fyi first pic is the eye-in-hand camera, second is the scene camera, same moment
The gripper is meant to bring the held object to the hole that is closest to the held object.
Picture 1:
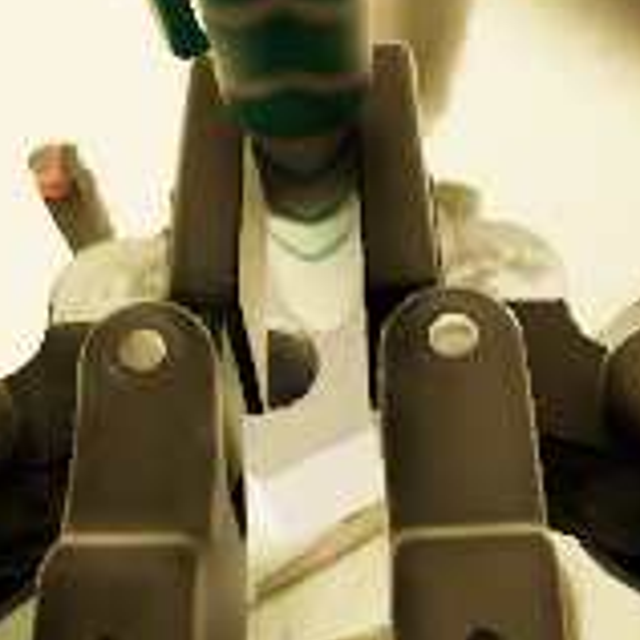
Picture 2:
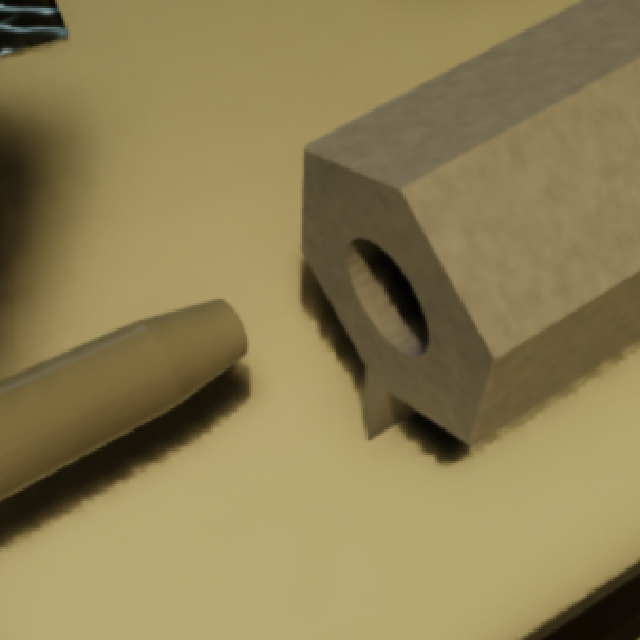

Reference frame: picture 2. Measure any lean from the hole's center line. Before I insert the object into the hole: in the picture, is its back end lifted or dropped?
Lifted
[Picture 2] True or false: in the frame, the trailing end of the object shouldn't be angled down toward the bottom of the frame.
False
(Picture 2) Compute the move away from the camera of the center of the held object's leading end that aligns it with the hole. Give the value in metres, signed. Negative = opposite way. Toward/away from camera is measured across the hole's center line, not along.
-0.0088
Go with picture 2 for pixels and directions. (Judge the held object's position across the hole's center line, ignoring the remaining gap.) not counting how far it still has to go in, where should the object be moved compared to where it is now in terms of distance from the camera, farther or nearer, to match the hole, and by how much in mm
nearer, 8.8 mm
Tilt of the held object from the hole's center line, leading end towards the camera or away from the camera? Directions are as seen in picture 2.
away
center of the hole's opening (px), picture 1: [270, 364]
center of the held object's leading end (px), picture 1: [323, 307]
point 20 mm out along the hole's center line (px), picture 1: [260, 325]
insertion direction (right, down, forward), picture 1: [0.09, 0.40, 0.91]
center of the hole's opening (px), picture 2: [386, 297]
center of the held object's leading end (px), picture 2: [232, 326]
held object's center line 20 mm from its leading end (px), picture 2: [101, 390]
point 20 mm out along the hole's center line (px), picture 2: [260, 370]
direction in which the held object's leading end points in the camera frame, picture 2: [0.85, -0.42, 0.34]
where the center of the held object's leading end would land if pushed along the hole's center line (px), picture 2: [339, 266]
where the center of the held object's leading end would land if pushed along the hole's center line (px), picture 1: [327, 343]
